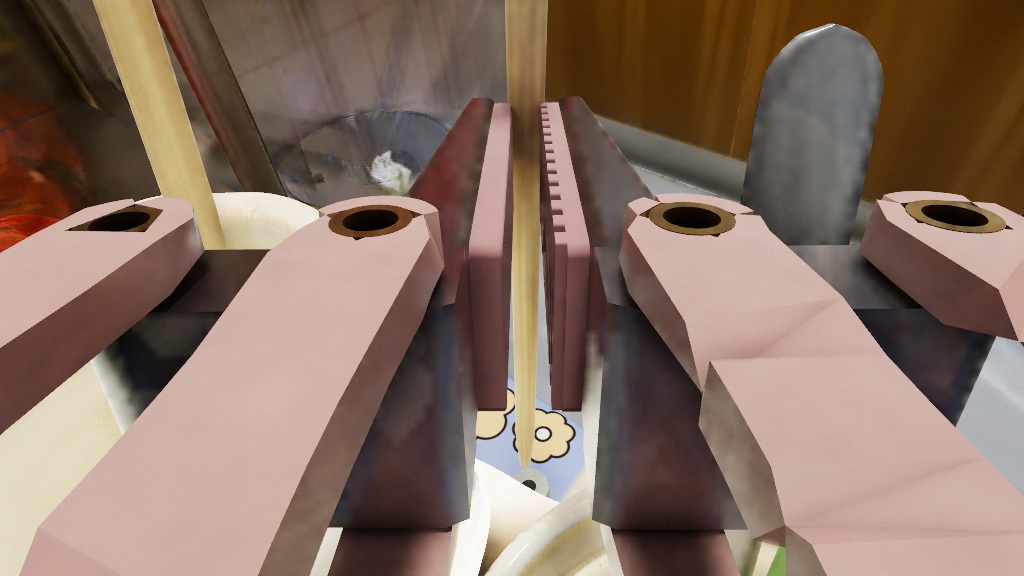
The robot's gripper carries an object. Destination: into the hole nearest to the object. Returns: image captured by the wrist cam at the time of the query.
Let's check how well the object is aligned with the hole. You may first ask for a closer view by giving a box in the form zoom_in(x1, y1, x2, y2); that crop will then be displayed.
zoom_in(480, 420, 580, 520)
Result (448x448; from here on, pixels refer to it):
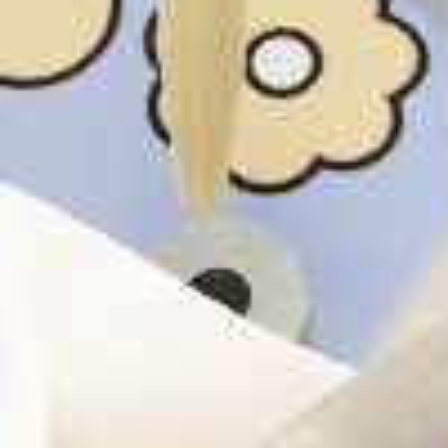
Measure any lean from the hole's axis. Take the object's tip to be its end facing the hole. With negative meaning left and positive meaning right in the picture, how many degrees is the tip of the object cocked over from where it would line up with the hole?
-5°
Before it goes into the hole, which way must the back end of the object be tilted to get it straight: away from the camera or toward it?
The back end must be tilted 6° away from the camera.
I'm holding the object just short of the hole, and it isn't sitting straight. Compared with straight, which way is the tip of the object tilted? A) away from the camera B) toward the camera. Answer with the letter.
A
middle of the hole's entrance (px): (217, 298)
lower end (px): (202, 198)
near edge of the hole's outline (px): (223, 330)
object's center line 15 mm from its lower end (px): (202, 109)
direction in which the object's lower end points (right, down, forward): [0.02, 0.65, 0.76]
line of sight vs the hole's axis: 28°
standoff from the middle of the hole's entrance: 15 mm
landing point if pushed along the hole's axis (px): (220, 291)
